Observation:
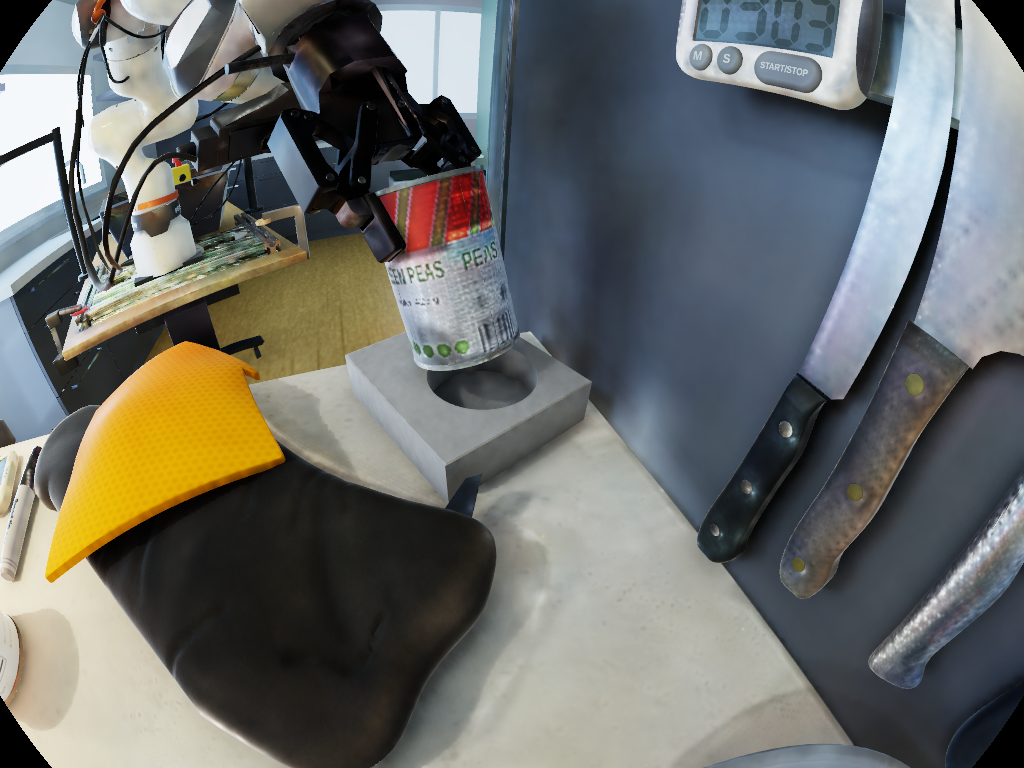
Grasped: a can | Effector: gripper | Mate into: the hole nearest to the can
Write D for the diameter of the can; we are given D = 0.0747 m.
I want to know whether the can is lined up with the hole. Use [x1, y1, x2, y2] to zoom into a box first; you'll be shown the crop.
[270, 50, 680, 460]
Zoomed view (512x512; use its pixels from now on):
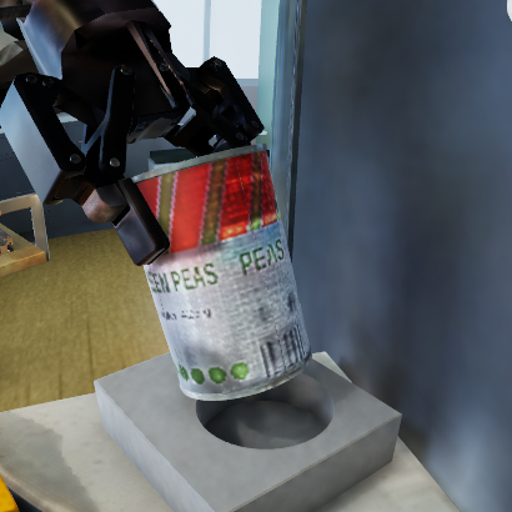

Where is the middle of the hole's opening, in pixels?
[265, 403]

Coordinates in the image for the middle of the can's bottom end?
[245, 367]

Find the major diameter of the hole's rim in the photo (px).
139 px

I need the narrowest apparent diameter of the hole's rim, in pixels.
82 px

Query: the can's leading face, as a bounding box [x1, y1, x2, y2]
[180, 339, 312, 400]

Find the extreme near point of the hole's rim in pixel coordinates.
[266, 449]

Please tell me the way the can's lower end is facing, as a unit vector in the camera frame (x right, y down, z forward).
[0.20, 0.85, 0.48]

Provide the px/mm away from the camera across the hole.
1.1

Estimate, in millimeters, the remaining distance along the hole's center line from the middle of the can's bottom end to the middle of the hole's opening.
15.5 mm

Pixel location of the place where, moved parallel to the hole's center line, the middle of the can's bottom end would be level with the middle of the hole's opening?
[245, 390]

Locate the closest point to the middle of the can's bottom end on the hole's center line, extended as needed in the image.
[265, 379]

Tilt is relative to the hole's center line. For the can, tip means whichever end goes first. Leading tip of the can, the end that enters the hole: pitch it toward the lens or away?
Away

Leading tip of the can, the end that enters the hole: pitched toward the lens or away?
Toward the lens

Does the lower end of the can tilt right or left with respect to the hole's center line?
right

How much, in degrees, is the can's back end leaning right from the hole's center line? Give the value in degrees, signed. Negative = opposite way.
-14

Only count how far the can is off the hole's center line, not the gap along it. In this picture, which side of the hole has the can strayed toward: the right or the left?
It has strayed toward the left.

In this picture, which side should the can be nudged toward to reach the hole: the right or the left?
It should be nudged toward the right.

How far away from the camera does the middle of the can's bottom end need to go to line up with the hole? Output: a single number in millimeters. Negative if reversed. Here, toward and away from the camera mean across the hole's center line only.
-12.6
